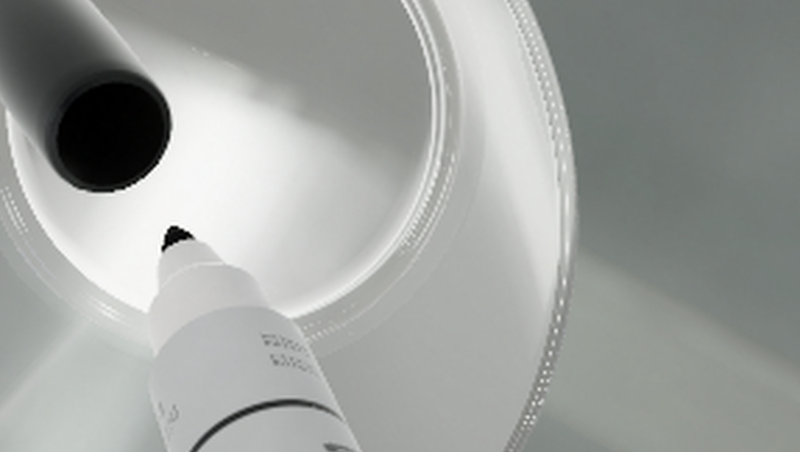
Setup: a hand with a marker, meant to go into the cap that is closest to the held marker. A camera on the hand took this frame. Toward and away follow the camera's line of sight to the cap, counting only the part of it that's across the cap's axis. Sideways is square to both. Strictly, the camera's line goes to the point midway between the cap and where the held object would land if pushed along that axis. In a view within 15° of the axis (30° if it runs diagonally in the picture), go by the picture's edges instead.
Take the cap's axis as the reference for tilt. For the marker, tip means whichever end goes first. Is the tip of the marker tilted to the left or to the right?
The tip is tilted to the right.
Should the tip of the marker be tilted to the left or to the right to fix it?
The tip should be tilted to the left.
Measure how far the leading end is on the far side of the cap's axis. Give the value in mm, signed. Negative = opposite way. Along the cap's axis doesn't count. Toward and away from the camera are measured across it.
4.7
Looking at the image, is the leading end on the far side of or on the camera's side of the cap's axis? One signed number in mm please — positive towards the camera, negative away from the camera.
-4.7
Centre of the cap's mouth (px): x=111, y=135
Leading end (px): x=173, y=230
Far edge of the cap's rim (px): x=140, y=173
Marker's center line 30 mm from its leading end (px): x=246, y=412
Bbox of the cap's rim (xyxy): [56, 82, 164, 186]
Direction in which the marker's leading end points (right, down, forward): [-0.24, -0.56, 0.79]
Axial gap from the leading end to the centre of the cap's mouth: 16.7 mm
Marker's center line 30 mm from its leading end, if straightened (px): x=288, y=383
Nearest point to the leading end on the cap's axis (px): x=158, y=197
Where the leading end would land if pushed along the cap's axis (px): x=125, y=166
